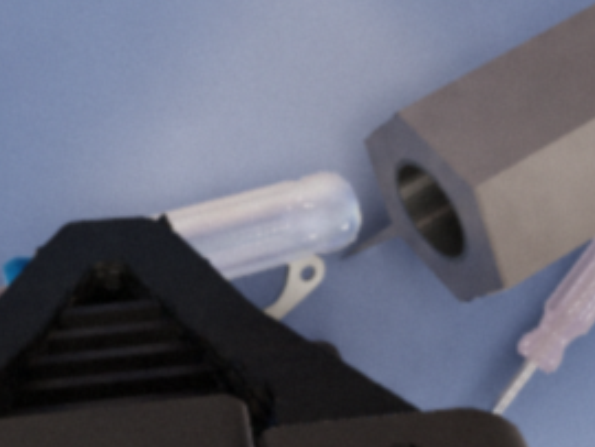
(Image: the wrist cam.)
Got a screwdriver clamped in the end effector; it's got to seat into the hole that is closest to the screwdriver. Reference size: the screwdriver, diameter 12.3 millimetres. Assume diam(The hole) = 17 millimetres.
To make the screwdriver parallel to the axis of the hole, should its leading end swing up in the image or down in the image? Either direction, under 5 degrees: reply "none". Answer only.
up
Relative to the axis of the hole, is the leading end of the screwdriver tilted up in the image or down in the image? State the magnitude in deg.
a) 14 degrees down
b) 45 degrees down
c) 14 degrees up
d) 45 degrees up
a
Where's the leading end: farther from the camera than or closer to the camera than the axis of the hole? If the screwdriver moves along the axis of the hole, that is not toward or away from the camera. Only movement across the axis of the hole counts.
closer
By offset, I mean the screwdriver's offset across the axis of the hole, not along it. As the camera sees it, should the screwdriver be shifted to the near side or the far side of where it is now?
the far side
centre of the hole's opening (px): (430, 211)
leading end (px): (353, 204)
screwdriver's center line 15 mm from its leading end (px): (264, 228)
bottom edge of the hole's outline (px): (457, 256)
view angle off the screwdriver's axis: 70 degrees
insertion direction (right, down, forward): [0.86, -0.45, 0.24]
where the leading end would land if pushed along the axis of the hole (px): (419, 167)
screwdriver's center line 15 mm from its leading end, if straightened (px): (273, 249)
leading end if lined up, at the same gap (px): (366, 248)
